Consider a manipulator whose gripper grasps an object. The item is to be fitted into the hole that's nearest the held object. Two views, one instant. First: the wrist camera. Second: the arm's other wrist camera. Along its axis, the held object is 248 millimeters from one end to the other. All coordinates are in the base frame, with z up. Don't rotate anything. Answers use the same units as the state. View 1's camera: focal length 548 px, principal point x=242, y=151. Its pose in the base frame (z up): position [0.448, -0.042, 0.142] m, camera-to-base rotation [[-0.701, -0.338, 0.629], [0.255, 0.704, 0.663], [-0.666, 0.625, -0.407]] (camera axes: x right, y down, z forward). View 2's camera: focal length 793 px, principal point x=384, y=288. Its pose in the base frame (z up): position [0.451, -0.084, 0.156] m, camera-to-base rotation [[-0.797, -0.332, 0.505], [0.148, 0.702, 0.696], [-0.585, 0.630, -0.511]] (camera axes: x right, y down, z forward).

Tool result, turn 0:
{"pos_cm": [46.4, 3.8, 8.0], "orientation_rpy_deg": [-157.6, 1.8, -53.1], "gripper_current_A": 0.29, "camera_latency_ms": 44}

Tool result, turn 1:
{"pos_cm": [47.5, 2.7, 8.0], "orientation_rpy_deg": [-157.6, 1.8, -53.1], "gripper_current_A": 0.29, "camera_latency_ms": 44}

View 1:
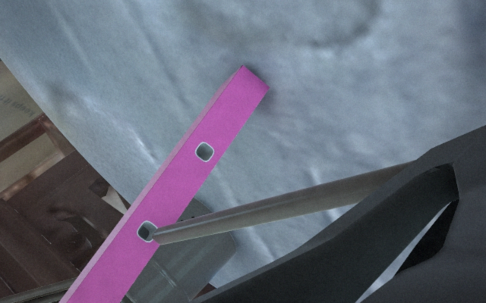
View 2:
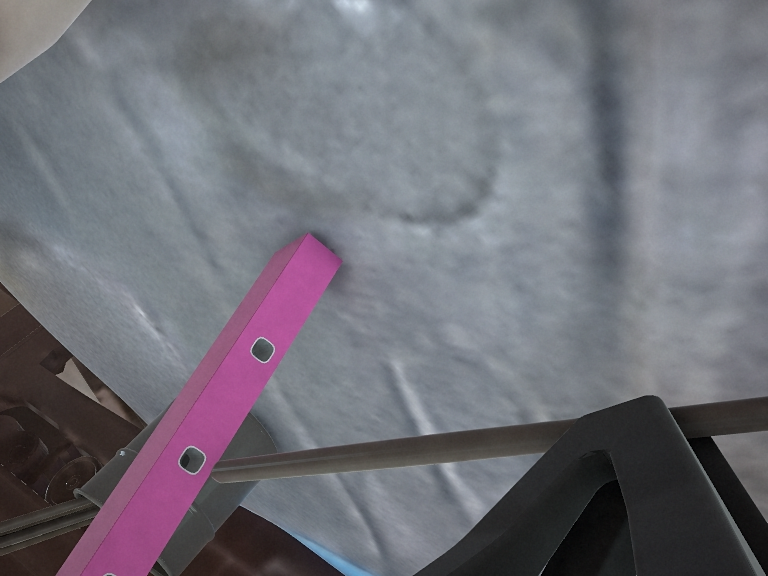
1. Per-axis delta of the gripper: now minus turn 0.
[1.1, -1.1, 0.0]

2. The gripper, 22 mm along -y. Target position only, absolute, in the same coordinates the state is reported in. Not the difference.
[47.5, 0.5, 8.0]

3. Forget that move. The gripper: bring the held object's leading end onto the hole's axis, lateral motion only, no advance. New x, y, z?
[47.6, 2.6, 7.5]

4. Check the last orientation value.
[-157.6, 1.8, -53.1]
